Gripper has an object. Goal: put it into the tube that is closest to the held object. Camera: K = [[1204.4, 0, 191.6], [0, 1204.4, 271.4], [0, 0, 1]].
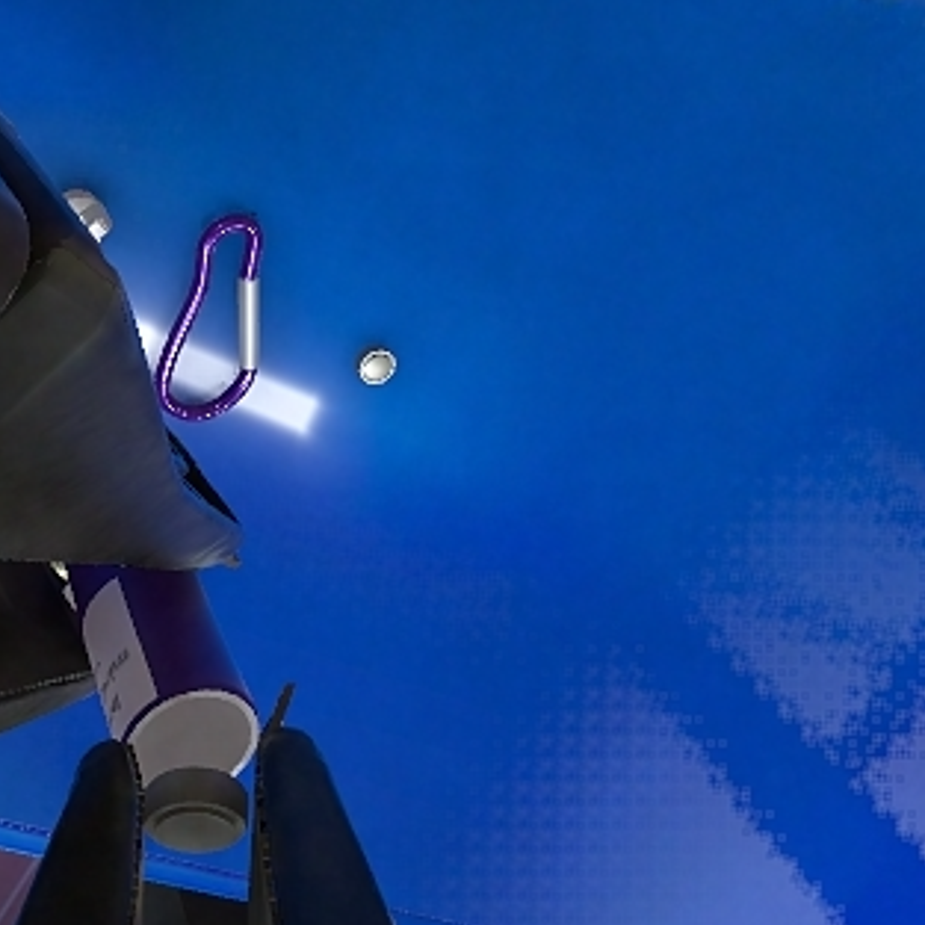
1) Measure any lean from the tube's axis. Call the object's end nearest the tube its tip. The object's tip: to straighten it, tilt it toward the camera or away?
Away, by 10.1°.

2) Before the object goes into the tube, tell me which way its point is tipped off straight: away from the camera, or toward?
Toward

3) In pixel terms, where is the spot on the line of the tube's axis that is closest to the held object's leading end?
(206, 788)

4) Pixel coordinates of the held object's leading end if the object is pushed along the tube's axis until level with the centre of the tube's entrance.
(181, 749)

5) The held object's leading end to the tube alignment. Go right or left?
Right

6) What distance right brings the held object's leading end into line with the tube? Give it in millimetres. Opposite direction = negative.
+1.0

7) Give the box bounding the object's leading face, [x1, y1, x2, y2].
[143, 764, 248, 819]

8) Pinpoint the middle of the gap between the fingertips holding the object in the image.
(198, 782)

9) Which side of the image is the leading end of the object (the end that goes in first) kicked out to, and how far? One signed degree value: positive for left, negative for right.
-17.9°

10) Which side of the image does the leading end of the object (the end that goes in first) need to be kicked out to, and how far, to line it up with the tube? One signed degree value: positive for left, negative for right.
17.9°

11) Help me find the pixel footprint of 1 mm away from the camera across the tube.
8.2

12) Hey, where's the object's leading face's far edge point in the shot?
(207, 819)

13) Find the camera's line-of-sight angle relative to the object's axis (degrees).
61.3°

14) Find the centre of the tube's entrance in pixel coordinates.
(192, 745)

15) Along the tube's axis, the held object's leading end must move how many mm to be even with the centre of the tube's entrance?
4.8 mm

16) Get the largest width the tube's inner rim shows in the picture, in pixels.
124 px

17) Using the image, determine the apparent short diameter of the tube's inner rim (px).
88 px

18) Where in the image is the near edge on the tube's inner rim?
(177, 701)

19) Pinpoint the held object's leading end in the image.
(195, 792)

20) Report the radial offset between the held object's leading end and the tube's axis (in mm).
1.0 mm
